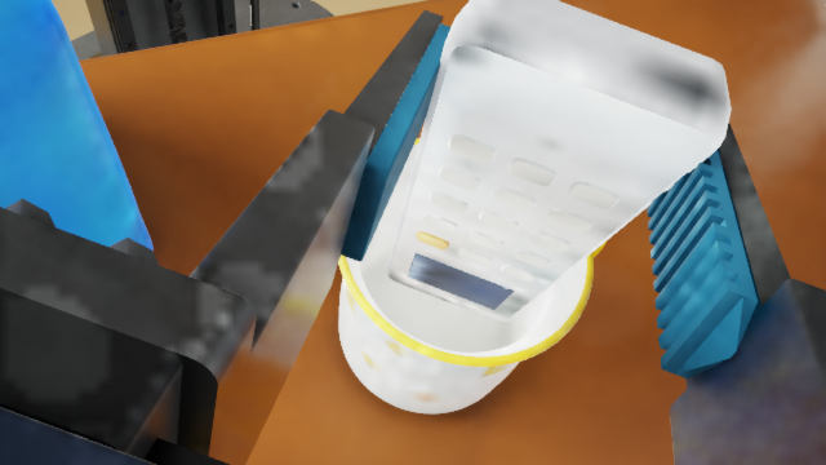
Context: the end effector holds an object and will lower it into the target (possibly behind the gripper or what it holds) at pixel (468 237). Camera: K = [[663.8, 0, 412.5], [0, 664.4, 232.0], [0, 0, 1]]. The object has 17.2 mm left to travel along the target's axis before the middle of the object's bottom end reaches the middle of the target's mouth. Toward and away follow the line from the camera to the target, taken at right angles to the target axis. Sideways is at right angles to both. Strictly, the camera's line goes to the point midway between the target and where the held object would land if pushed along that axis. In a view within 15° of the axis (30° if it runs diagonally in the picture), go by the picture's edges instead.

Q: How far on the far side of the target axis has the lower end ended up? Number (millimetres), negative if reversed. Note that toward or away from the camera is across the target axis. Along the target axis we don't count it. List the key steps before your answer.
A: Lower end at [450, 286], target at [468, 237]
Gap along the axis ≈ 17.2 mm
Pushed straight in, it lands at [440, 307]
Its miss has a component of 75.4 px towards the camera
Scale that way ≈ 2.29 px/mm
Offset = 75.4 / 2.29 = 32.9 mm
=> -32.9

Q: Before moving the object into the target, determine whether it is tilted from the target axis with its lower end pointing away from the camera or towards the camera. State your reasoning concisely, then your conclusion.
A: Lower end at [450, 286]
50 mm back along its center line: [480, 240]
If it were straight, that would be at [488, 206]
The difference has a component of 32.0 px towards the camera
At about 2.99 px/mm, that's 32.0 / 2.99 = 10.7 mm
Its upper end leans asin(10.7 / 50) = 12° that way, so its lower end points away from the camera
=> Away
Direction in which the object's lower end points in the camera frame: [-0.11, 0.33, 0.94]
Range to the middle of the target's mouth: 25.9 cm
